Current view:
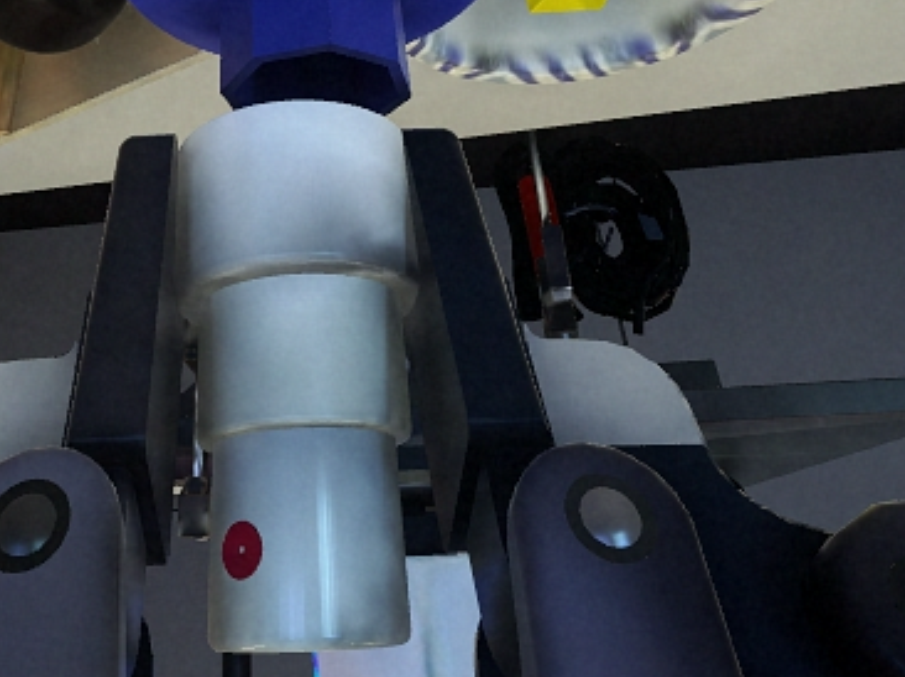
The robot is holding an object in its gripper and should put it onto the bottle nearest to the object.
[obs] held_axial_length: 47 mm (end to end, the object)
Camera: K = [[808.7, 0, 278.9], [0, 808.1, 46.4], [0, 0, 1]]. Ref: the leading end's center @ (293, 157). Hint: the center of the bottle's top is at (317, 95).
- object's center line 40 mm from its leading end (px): (313, 552)
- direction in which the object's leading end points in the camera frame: [-0.03, -0.82, 0.57]

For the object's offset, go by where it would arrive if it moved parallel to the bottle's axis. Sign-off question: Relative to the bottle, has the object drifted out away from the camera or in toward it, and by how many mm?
Out away from the camera, 6.0 mm

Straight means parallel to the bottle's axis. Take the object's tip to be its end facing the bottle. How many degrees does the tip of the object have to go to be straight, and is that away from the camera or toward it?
2°, toward the camera
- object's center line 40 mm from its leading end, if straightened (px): (307, 553)
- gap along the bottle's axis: 4.9 mm
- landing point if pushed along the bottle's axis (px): (292, 120)

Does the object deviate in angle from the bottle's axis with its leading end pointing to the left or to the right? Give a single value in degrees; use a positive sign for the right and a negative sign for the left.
-1

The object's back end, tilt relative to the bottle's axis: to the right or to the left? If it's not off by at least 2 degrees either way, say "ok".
ok

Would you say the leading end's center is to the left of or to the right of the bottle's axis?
left
